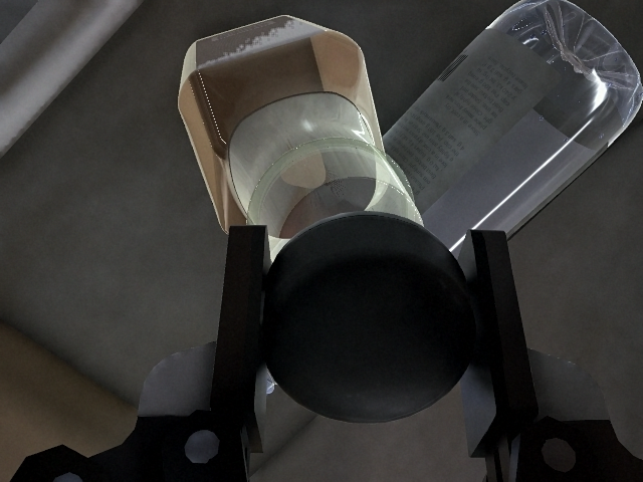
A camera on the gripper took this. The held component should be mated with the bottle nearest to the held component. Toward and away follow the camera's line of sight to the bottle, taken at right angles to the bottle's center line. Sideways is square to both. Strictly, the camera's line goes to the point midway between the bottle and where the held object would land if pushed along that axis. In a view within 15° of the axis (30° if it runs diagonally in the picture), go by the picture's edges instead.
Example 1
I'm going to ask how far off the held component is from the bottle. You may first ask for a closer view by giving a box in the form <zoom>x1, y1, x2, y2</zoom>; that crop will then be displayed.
<zoom>200, 130, 520, 450</zoom>
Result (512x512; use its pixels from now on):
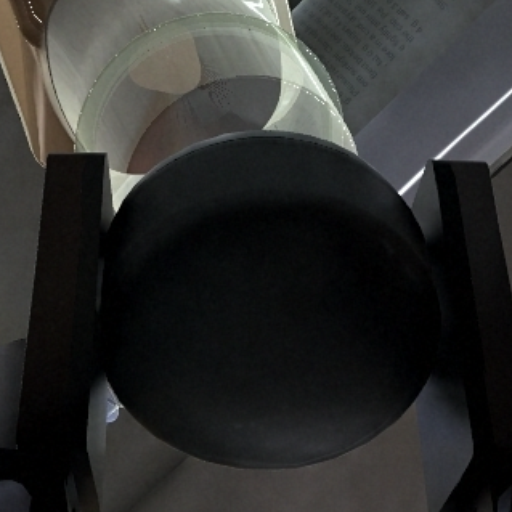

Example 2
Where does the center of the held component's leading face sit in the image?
[261, 271]

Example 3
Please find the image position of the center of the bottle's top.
[245, 193]

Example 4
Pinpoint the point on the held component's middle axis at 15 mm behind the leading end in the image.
[268, 344]

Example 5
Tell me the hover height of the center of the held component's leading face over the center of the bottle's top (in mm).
5.3 mm

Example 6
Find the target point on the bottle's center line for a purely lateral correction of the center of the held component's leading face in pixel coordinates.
[254, 211]

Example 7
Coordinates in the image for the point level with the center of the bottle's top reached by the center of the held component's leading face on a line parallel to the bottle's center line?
[251, 252]

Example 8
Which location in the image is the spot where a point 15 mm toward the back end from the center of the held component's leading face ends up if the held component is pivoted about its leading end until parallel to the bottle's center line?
[293, 333]

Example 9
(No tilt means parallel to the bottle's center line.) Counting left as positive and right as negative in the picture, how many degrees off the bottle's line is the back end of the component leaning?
11°

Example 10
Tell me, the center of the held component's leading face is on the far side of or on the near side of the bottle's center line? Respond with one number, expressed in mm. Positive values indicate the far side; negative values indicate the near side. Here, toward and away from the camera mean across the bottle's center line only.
+7.9

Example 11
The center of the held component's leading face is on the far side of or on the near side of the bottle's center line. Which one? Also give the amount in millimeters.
far side, 7.9 mm

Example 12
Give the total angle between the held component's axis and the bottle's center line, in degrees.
11°

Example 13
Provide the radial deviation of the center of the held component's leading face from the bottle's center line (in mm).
8.4 mm
